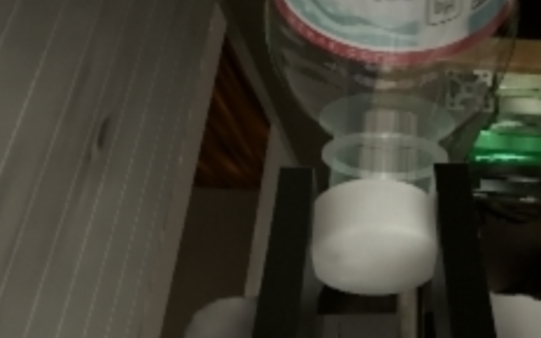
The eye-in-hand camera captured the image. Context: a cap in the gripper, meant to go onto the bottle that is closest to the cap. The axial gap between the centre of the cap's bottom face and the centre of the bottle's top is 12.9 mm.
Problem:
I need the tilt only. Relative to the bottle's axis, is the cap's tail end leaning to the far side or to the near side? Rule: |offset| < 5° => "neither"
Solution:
Near side
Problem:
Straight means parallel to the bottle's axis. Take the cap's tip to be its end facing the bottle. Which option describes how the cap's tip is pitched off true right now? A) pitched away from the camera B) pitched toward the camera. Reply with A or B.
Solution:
A
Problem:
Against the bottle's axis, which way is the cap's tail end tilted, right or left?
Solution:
Right
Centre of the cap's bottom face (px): (374, 218)
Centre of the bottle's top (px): (384, 162)
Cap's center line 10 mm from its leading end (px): (374, 260)
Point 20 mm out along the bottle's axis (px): (379, 252)
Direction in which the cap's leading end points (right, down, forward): [0.00, -0.72, 0.70]
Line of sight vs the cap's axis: 56°
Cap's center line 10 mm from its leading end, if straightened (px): (371, 266)
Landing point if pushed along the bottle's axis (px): (377, 162)
